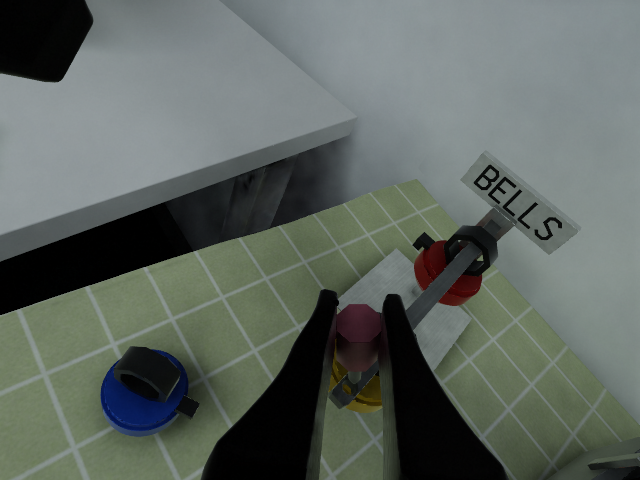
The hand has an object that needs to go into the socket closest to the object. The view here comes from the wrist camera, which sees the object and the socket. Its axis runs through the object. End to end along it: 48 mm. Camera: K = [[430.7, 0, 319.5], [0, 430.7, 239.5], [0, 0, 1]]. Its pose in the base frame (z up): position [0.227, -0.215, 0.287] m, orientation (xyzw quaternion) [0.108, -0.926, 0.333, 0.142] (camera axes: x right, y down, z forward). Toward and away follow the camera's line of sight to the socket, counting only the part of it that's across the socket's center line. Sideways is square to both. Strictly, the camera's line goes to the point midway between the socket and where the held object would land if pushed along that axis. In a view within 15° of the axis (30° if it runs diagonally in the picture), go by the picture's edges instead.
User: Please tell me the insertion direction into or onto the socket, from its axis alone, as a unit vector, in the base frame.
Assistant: [0.00, 0.00, -1.00]
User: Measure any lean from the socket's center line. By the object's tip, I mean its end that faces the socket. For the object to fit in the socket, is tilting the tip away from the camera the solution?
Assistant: No
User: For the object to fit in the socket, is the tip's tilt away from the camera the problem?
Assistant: Yes
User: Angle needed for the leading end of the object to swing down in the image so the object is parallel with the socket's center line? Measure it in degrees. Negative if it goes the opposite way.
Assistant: -16
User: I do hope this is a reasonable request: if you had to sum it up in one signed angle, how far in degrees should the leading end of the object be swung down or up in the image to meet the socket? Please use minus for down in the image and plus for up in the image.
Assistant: +16°
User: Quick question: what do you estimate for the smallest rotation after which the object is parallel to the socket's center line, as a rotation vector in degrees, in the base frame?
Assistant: [-1, -21, 0]
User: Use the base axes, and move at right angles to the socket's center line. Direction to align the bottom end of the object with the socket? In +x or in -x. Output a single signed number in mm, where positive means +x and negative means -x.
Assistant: 0
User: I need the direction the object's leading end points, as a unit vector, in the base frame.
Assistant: [-0.36, 0.01, -0.93]
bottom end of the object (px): (354, 381)
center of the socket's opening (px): (349, 386)
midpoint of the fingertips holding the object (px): (359, 308)
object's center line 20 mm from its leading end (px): (355, 360)
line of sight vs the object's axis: 23°
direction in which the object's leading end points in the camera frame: [0.03, 0.66, 0.75]
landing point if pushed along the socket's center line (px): (349, 385)
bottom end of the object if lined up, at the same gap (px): (354, 383)
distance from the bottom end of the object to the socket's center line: 1 mm
